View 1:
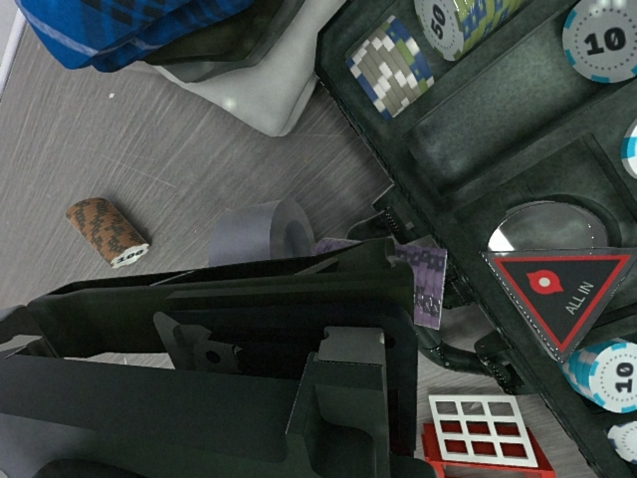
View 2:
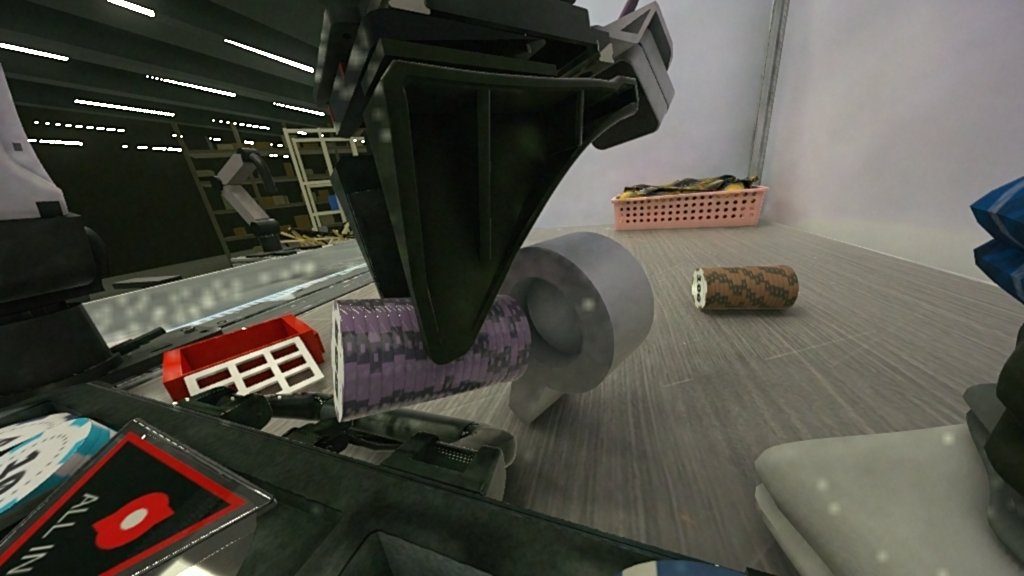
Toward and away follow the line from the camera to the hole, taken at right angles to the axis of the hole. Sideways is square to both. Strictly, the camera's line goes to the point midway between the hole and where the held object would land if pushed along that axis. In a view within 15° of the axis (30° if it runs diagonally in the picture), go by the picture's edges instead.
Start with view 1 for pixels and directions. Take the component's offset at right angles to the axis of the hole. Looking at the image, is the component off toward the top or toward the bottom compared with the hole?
It's off toward the bottom of the image.
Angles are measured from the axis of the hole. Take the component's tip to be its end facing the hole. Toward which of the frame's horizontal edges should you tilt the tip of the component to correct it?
Toward the bottom edge
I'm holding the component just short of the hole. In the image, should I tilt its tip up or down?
Down
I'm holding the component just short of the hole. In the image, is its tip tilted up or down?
Up
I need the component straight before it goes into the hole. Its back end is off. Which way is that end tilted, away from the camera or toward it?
Toward the camera.
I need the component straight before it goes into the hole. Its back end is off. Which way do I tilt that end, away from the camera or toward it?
Away from the camera.
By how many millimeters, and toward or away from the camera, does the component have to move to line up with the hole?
9 mm toward the camera.
